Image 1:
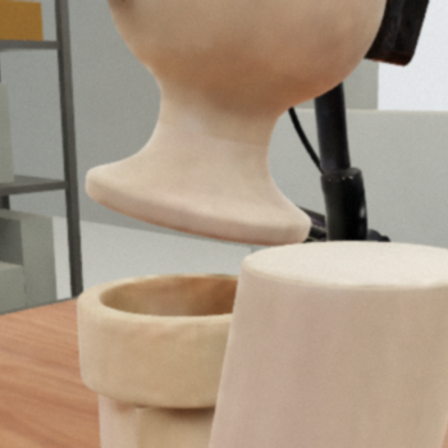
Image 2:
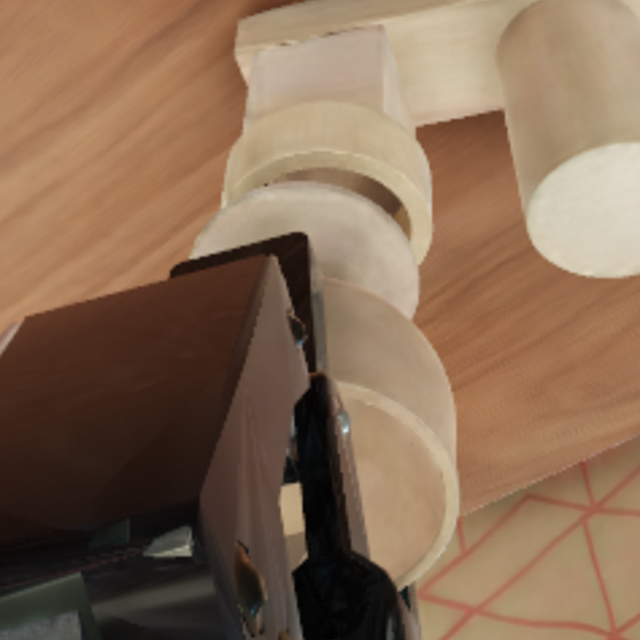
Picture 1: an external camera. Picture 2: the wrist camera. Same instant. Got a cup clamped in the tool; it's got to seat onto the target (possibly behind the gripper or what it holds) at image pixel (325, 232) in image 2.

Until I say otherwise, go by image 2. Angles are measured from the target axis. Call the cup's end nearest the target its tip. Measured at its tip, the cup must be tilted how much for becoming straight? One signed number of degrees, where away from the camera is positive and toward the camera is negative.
-13°
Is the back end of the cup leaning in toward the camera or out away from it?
toward
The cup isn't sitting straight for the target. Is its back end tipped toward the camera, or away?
Toward
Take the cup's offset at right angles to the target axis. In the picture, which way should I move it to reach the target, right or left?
right
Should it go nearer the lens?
No
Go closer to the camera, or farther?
Farther.
